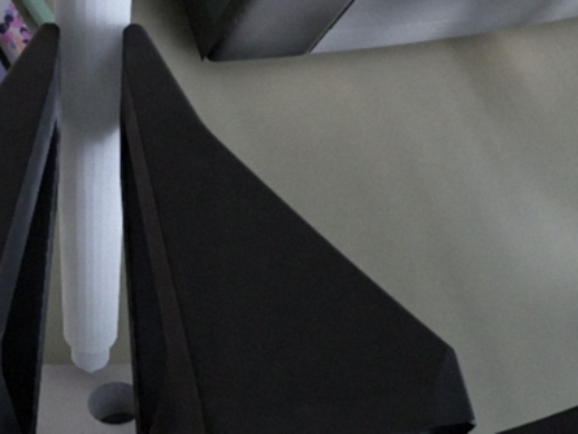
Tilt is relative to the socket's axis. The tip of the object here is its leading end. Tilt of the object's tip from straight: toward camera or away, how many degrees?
Away, 6°

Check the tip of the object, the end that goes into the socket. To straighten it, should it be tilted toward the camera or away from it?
Toward the camera

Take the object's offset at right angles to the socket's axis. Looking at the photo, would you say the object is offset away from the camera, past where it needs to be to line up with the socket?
Yes

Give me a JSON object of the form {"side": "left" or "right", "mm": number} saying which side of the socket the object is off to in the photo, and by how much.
{"side": "left", "mm": 4.8}

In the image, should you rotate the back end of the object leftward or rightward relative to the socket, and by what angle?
Leftward, 5°

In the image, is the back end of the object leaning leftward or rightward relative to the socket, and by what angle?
Rightward, 5°

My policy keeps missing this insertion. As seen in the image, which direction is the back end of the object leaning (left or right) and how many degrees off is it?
Right, 5 degrees
